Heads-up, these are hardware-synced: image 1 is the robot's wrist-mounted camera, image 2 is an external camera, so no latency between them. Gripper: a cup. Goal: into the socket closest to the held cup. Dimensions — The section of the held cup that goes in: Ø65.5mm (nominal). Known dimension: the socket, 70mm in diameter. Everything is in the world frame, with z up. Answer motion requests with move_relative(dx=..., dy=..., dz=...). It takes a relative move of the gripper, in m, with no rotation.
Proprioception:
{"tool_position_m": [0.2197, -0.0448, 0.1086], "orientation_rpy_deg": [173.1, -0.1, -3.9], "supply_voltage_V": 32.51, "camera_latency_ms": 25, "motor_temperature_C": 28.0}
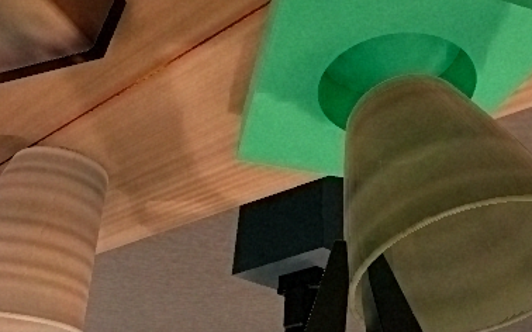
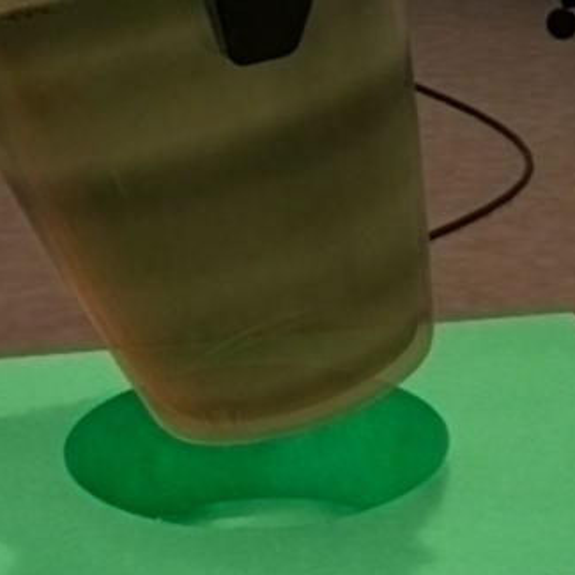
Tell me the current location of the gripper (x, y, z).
[0.2197, -0.0448, 0.1086]
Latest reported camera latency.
25 ms
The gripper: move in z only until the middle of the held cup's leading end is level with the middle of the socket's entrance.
move_relative(dx=0.0000, dy=0.0000, dz=-0.0081)
